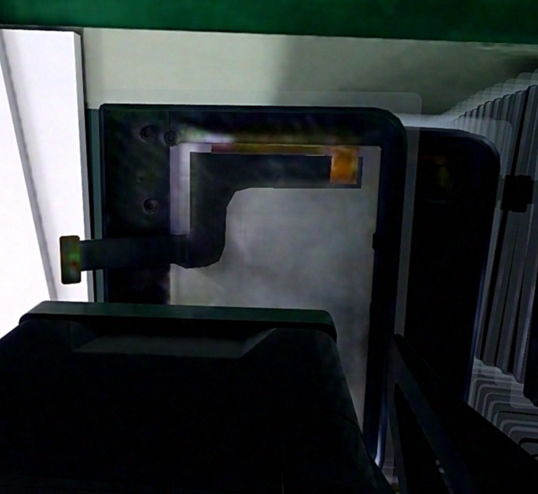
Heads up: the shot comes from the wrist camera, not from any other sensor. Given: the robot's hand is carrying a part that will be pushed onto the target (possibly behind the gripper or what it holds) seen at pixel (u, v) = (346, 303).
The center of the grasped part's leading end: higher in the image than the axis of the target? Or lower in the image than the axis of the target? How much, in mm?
Higher, 5 mm

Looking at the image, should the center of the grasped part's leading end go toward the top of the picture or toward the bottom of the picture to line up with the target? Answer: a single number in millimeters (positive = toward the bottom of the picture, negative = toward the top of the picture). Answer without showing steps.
5

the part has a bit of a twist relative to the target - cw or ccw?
ccw

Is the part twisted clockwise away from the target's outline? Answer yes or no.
No

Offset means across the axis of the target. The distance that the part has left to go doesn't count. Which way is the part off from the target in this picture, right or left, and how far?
Left, 33 mm

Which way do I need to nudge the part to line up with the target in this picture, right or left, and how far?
Right, 33 mm
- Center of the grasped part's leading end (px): (248, 298)
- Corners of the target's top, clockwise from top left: (225, 118), (506, 133), (458, 474), (209, 449)
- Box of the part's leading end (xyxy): [90, 88, 422, 488]
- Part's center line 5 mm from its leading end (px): (247, 302)
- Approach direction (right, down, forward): [0.09, -0.17, 0.98]
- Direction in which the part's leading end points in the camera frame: [0.07, -0.18, 0.98]
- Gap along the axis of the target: 15 mm
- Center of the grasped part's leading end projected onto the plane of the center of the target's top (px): (251, 287)
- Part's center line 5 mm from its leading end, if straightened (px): (247, 302)
